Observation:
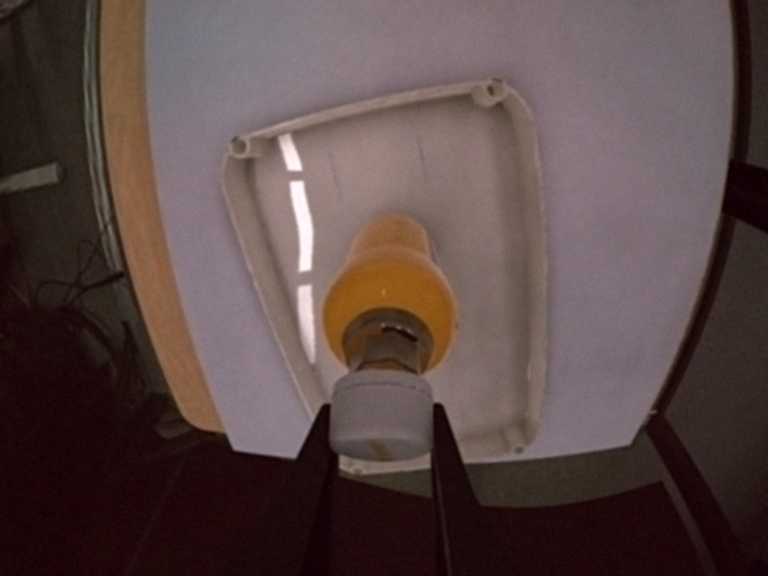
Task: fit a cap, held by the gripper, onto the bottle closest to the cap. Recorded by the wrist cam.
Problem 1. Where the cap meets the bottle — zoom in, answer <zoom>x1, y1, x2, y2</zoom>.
<zoom>300, 320, 480, 500</zoom>
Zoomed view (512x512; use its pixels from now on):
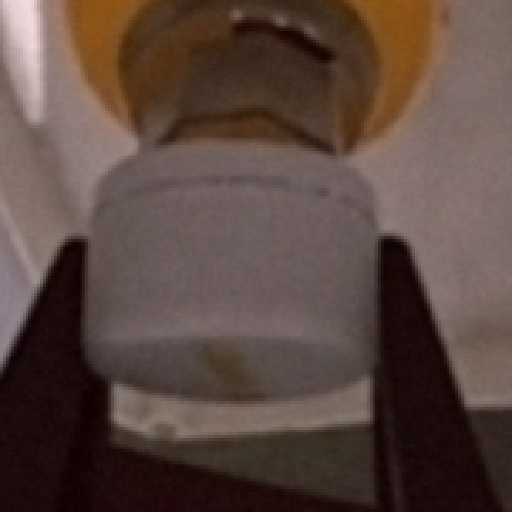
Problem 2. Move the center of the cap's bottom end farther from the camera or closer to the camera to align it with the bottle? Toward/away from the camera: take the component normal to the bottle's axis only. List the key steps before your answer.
Leading end at [235, 205], bottle at [240, 191]
Gap along the axis ≈ 8.8 mm
Pushed straight on, it lands at [238, 155]
Its miss has a component of 36.4 px closer to the camera
Scale that way ≈ 6.42 px/mm
Offset = 36.4 / 6.42 = 5.7 mm
Final answer: farther
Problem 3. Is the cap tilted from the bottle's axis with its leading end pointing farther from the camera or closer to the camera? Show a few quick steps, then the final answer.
If it were straight, the cap would be seen about 42° from end-on
It's seen about 65° from end-on
Its tail end leans 65 - 42 = 23° farther from the camera, so its leading end points closer to the camera
Final answer: closer
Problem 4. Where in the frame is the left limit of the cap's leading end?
[92, 198]
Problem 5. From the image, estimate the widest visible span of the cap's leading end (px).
286 px
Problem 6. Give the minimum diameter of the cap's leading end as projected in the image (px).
119 px
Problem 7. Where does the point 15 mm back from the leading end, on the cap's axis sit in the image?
[231, 335]
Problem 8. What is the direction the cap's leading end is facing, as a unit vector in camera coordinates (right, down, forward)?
[0.02, -0.75, 0.66]
